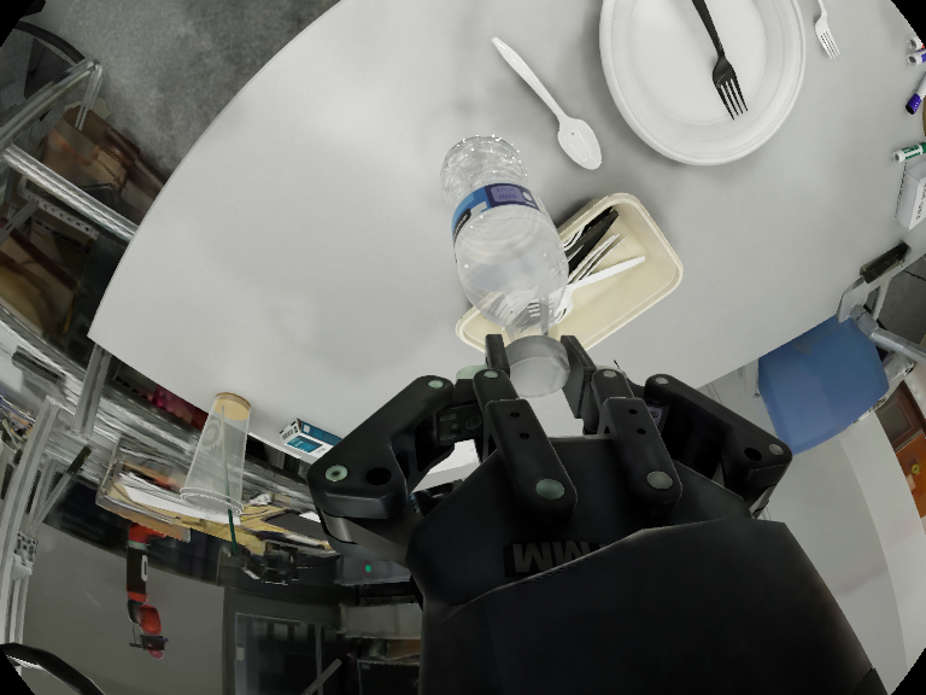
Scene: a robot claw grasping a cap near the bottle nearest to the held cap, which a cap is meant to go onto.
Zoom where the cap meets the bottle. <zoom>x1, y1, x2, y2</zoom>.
<zoom>460, 270, 590, 400</zoom>
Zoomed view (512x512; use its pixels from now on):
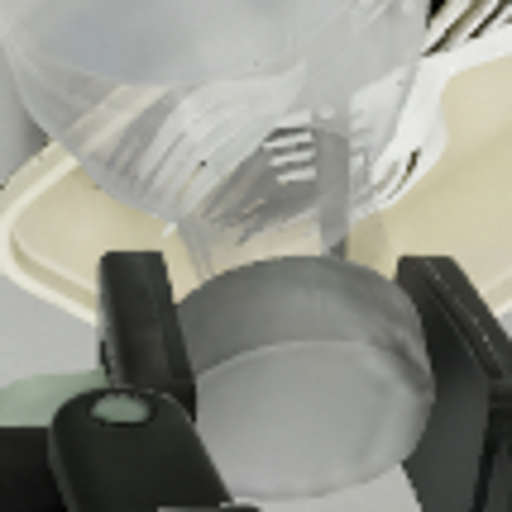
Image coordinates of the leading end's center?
[286, 341]
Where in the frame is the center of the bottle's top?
[290, 254]
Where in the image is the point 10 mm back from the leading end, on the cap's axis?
[297, 414]
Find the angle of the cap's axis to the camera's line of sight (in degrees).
51.6
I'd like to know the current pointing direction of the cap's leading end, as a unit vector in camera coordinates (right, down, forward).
[0.00, -0.76, 0.65]
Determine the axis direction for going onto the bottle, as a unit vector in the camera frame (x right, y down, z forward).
[-0.10, -0.76, 0.65]
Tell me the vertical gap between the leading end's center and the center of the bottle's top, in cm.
1.46
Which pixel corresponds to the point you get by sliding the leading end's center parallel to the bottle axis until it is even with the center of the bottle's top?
[259, 244]
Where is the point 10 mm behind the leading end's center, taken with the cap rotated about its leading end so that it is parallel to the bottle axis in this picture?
[305, 413]
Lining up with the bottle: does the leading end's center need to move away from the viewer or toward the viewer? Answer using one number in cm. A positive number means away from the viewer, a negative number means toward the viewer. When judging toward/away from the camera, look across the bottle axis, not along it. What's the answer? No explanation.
0.33
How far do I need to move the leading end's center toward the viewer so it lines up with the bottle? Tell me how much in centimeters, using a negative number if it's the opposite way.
-0.33
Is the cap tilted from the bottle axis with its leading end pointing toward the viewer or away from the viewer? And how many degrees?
1.9° away
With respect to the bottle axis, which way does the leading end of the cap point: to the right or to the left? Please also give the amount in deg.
5.1° right
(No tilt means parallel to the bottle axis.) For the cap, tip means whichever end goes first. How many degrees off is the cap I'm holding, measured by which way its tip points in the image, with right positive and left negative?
5.1°
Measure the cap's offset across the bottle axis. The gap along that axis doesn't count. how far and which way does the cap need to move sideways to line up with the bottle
3.2 mm right
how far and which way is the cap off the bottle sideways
3.2 mm left
